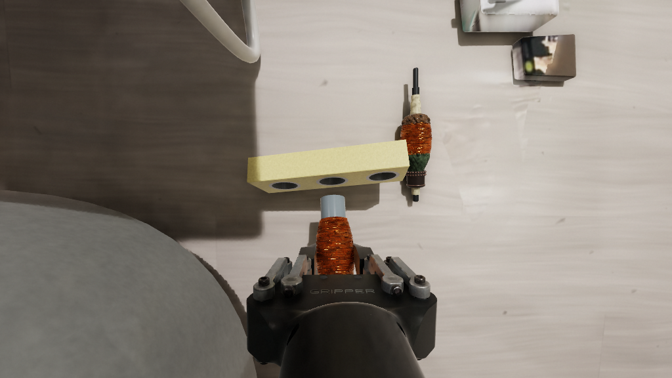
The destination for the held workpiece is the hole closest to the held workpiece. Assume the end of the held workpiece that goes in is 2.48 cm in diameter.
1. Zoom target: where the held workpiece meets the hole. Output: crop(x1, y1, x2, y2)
crop(260, 150, 420, 310)
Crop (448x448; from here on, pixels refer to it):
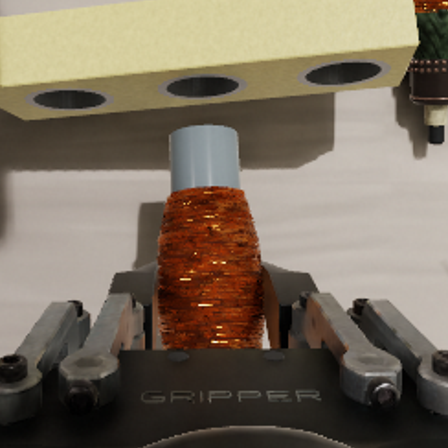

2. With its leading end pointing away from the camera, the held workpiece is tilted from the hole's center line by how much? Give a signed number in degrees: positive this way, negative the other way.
5.3

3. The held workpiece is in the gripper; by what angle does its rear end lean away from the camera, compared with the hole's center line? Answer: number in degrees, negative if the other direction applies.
-5.3

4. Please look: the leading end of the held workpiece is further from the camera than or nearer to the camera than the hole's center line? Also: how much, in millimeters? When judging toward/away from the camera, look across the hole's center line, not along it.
Hard to tell from this view: probably between 4 mm nearer and 6 mm further. I'd look again from closer, or from another side.

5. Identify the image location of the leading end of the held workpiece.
x=203, y=135

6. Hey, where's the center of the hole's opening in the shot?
x=202, y=87

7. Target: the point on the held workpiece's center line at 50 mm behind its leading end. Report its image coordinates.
x=209, y=277

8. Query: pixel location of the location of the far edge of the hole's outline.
x=203, y=97

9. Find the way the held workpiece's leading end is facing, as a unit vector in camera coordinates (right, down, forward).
[-0.05, -0.94, 0.33]

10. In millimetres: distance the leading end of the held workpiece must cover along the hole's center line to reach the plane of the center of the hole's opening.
18 mm

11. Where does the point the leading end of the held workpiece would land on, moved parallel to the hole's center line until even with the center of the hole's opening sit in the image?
x=200, y=87
